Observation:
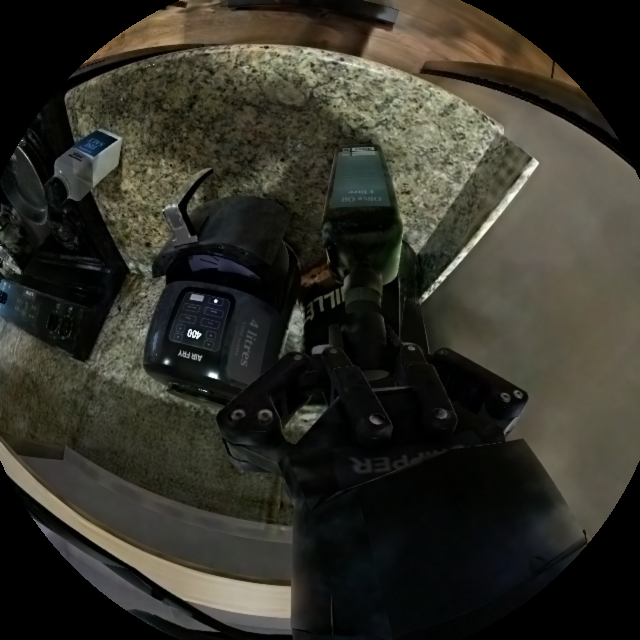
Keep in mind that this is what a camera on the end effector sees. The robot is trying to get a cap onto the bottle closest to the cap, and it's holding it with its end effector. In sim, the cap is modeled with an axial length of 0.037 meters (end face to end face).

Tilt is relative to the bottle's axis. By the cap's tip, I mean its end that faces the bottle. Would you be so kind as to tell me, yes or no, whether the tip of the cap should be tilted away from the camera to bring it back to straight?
Yes

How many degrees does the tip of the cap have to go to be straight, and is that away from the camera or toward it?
4°, away from the camera

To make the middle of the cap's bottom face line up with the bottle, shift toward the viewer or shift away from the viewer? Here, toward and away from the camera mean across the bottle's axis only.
Away

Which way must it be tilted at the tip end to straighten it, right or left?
right

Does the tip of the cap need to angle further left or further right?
Further right

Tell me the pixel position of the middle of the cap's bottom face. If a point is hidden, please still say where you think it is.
(361, 322)

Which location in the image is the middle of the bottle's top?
(362, 310)

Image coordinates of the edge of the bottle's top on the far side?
(362, 319)

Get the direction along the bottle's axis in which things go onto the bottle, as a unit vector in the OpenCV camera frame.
[0.11, -0.86, 0.50]

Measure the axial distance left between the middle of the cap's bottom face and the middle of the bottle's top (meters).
0.0186 m

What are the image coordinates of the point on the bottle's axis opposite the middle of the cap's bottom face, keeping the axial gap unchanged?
(362, 331)

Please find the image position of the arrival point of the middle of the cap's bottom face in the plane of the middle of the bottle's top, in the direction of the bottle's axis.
(361, 299)
